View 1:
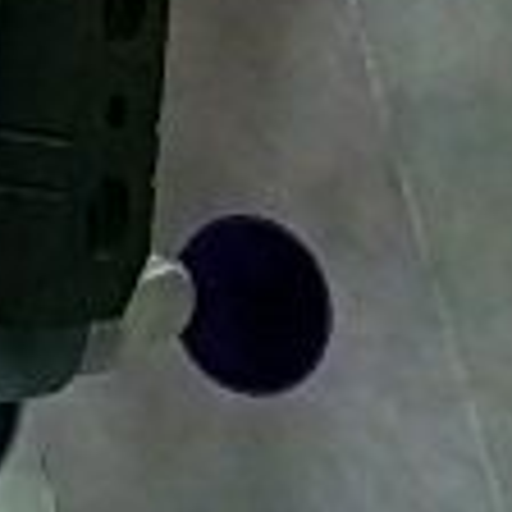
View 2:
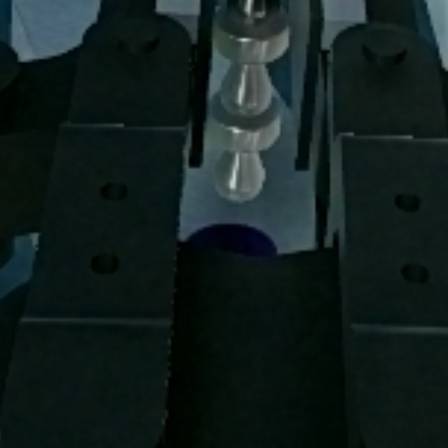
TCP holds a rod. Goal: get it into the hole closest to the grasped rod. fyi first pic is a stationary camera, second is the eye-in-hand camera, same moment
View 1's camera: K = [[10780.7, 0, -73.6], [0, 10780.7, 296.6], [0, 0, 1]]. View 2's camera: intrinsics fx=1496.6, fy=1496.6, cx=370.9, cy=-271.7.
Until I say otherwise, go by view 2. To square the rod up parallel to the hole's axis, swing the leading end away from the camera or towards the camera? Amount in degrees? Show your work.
Leading end at (237, 189)
30 mm back along its center line: (251, 24)
If it were straight, that would be at (249, 9)
The difference has a component of 13.2 px towards the camera
At about 3.24 px/mm, that's 13.2 / 3.24 = 4.1 mm
Its tail end leans asin(4.1 / 30) = 8° that way, so its leading end points away from the camera
Answer: Towards, 8°

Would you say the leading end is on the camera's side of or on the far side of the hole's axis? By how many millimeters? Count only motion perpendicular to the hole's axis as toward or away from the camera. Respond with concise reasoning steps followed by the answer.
View 2: leading end at (237, 189), hole at (229, 251)
View 1: leading end at (163, 294), hole at (250, 305)
Let g be the gap along the axis, d the offset away from view 2's camera, and s the offset to the right in view 2
s ≈ 0.6 mm
In view 2 it looks 8.9 mm out along the axis: 0.81 g + 0.58 d = 8.9
In view 1 it looks -3.6 mm across the axis (down is positive): 0.88 d - 0.47 s = -3.6
Solving: g = 13.7 mm, d = -3.8 mm
Answer: Camera's side, 3.8 mm
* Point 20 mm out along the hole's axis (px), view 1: (131, 357)
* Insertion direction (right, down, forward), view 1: [0.50, -0.20, 0.84]
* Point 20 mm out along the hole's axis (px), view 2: (236, 138)
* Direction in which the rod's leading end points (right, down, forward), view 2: [-0.10, 0.91, 0.40]
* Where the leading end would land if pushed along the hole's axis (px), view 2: (232, 266)
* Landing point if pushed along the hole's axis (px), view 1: (244, 260)
